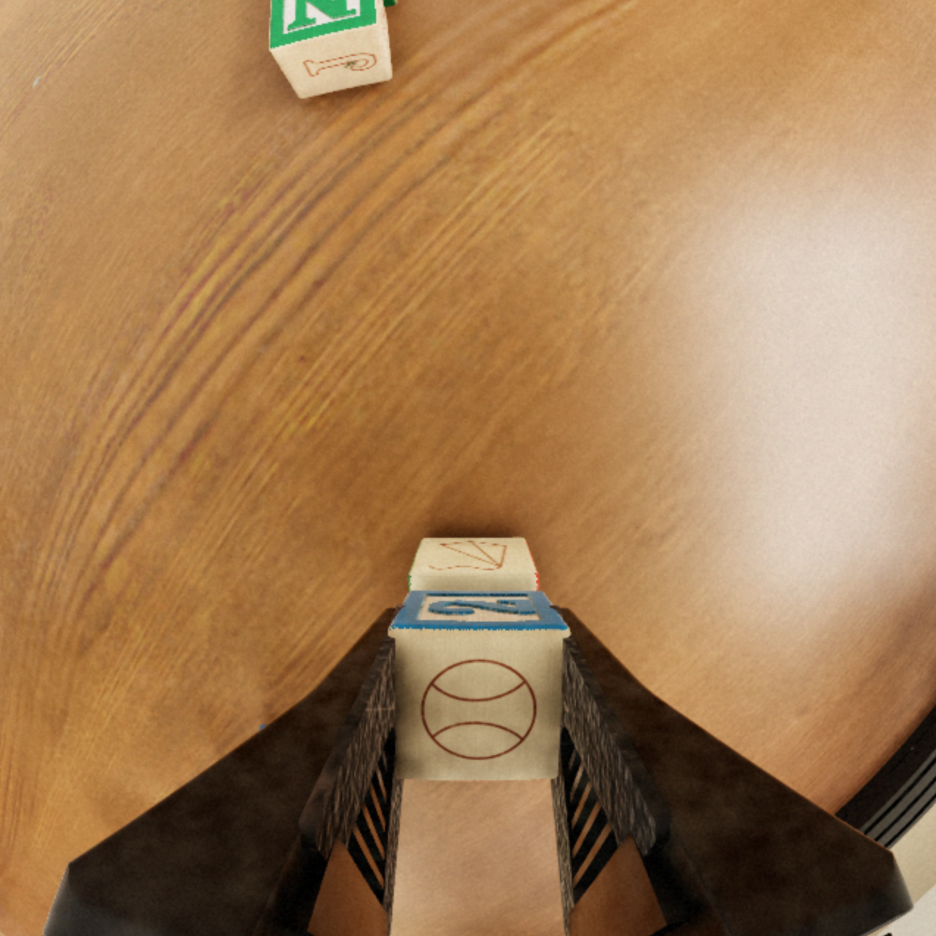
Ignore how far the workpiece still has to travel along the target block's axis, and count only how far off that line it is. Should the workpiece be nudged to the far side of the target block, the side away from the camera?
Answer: No

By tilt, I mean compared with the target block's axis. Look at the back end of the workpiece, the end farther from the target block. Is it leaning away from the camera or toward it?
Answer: Toward it
